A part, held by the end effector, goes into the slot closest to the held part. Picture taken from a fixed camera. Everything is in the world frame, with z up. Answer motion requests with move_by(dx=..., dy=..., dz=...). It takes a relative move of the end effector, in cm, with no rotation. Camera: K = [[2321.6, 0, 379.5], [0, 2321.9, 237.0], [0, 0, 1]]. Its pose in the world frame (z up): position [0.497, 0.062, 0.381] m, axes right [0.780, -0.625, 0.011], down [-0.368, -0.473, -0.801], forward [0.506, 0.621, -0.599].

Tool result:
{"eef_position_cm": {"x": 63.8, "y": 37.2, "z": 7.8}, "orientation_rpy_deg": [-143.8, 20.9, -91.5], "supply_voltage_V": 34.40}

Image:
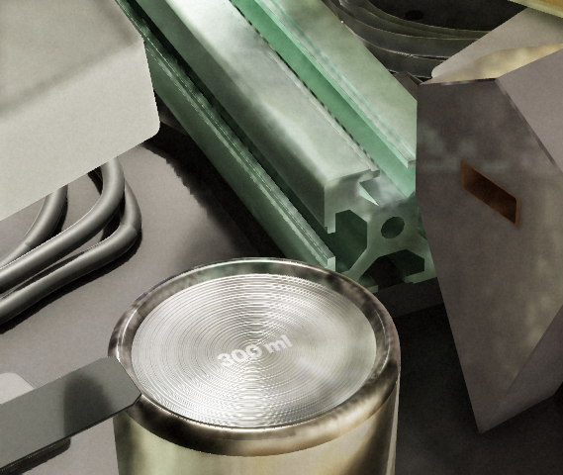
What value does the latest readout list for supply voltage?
34.40 V

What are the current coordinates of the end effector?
{"x": 63.8, "y": 37.2, "z": 7.8}

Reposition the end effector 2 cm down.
move_by(dx=0.0, dy=0.0, dz=-2.0)
